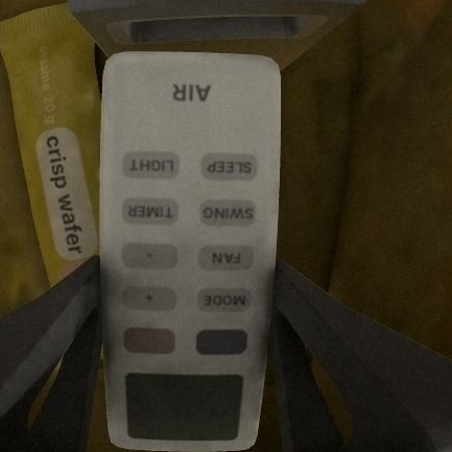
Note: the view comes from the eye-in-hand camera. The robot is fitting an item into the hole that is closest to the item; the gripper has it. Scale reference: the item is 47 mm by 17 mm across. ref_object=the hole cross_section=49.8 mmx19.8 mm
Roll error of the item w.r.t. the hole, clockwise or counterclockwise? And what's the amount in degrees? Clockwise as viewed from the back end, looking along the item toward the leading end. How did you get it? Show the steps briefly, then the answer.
Across its leading end, its midline runs from [114, 56] to [269, 60]
Matched to the hole, that would run from [114, 56] to [269, 60]
So it's rolled about 0°
Final answer: 0 degrees
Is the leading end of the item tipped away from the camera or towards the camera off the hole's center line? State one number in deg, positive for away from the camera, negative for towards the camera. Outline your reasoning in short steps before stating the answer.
Leading end at [192, 57]
50 mm back along its center line: [188, 238]
If it were straight, that would be at [202, 237]
The difference has a component of 1.0 px towards the camera
At about 0.83 px/mm, that's 1.0 / 0.83 = 1.2 mm
Its back end leans asin(1.2 / 50) = 1° that way, so its leading end points away from the camera
Final answer: 1
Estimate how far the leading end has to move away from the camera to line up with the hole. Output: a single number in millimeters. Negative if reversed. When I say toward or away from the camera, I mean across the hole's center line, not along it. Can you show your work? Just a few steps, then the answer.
Leading end at [192, 57], hole at [216, 28]
Gap along the axis ≈ 7.6 mm
Pushed straight in, it lands at [190, 31]
Its miss has a component of 1.3 px away from the camera
Scale that way ≈ 1.03 px/mm
Offset = 1.3 / 1.03 = 1.3 mm
Final answer: -1.3
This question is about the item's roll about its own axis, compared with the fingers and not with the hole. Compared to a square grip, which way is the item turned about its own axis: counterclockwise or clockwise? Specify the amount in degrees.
1 degree counterclockwise
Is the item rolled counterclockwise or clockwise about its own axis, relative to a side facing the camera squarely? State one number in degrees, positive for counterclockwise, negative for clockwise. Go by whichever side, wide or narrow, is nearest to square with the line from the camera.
-1
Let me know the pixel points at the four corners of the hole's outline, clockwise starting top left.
[120, 23], [314, 16], [294, 36], [131, 43]
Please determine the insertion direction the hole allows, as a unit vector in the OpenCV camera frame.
[-0.06, -1.00, -0.06]
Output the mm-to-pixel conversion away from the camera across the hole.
1.0
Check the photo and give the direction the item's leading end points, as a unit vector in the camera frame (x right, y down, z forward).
[0.02, -1.00, -0.04]
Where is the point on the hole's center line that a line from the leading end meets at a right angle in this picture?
[218, 54]
